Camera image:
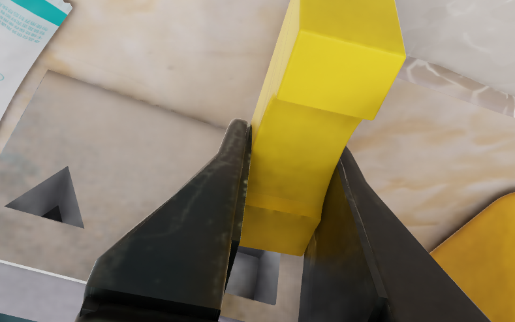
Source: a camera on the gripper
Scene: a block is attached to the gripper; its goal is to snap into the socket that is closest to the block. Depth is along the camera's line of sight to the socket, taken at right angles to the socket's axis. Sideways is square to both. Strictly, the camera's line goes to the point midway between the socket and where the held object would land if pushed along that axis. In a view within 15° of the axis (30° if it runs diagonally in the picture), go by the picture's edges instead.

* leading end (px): (266, 215)
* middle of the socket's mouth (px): (242, 253)
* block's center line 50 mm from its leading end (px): (315, 96)
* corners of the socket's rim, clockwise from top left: (211, 204), (283, 226), (275, 306), (195, 284)
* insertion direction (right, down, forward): [-0.41, 0.62, 0.67]
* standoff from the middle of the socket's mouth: 20.2 mm
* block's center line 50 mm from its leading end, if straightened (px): (341, 110)
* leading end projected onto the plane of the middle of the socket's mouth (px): (243, 246)
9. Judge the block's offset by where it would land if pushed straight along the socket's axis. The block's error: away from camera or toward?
Away from the camera.
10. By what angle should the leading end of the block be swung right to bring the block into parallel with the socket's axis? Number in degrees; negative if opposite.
-8
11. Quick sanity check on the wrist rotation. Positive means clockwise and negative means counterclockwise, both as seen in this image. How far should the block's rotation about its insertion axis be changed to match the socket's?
2°
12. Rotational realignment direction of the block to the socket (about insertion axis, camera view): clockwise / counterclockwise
clockwise
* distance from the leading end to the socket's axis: 2.6 mm
